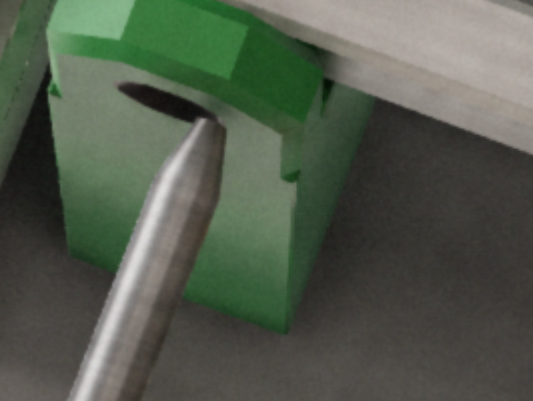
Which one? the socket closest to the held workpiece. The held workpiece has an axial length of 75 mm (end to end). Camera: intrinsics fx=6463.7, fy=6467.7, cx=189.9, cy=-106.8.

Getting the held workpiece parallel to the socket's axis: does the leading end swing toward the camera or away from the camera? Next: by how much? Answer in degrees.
1° away
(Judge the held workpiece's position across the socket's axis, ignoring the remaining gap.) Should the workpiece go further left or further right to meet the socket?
left
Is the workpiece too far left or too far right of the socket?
right
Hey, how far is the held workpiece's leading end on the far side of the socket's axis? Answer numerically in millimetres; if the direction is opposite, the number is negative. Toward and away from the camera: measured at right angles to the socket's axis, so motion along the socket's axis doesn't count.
-4.9
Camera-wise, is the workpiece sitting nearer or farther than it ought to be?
nearer
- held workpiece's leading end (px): (212, 123)
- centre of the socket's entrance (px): (169, 103)
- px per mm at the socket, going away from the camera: 2.1
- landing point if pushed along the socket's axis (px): (217, 111)
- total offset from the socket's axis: 6.4 mm
